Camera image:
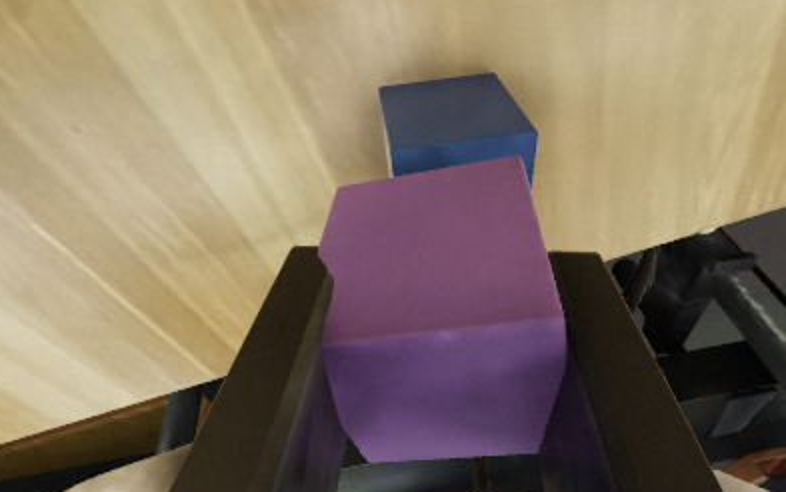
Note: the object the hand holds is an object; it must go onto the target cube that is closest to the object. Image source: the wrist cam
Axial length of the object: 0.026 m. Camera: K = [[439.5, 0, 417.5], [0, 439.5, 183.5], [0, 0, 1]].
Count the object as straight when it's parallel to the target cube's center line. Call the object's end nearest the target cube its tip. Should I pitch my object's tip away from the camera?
No.
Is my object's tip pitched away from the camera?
Yes.
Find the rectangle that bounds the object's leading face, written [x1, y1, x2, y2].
[335, 152, 537, 300]
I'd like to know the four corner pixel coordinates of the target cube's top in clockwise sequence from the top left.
[389, 151], [540, 130], [526, 238], [402, 258]
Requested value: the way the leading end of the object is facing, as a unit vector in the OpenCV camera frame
[0.04, -0.60, 0.80]
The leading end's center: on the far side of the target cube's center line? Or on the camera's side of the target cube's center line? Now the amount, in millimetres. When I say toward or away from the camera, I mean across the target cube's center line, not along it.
6.9 mm to the camera's side
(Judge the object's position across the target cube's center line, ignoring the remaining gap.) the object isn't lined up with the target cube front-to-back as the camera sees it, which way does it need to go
back, away from the camera
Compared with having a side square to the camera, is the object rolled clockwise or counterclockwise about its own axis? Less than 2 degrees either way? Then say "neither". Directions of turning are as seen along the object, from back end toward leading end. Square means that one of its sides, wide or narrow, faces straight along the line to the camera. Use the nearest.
counterclockwise
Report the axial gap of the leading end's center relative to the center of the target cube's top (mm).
14.0
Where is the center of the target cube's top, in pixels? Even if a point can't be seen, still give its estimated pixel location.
[465, 199]
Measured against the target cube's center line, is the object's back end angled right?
no
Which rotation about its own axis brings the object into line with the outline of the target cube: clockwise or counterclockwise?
clockwise
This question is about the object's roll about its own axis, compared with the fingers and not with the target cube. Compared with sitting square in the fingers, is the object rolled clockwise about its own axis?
no
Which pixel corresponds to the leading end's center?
[444, 237]
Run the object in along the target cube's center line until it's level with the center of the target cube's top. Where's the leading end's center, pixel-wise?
[427, 181]
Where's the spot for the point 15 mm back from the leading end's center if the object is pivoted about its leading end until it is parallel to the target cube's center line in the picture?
[468, 321]
